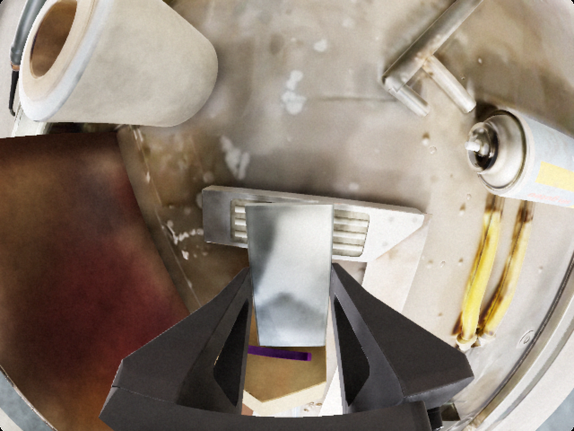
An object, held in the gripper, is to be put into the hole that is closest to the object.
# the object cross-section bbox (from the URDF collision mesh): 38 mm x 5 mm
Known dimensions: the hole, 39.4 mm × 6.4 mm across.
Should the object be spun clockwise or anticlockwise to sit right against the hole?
clockwise
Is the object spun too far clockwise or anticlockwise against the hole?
anticlockwise
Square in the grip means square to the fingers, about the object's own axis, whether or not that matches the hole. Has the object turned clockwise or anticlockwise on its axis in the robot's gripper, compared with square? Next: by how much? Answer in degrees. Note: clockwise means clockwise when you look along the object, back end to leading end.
1 degree clockwise
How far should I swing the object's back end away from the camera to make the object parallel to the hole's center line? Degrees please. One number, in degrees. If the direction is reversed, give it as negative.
1
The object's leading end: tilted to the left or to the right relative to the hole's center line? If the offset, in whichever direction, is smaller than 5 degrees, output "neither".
neither
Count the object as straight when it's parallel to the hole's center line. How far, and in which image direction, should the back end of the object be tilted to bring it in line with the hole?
4° to the right
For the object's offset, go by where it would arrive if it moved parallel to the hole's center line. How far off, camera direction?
3.0 mm too far from the camera.
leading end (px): (291, 343)
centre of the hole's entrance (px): (273, 353)
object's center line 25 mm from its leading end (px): (291, 309)
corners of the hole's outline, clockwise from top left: (241, 344), (308, 352), (307, 360), (238, 351)
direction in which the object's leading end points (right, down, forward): [0.02, 0.96, 0.27]
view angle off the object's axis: 44 degrees
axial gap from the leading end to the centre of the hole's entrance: 6.0 mm
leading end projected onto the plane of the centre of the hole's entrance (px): (291, 350)
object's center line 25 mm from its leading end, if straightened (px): (294, 309)
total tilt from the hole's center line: 4 degrees
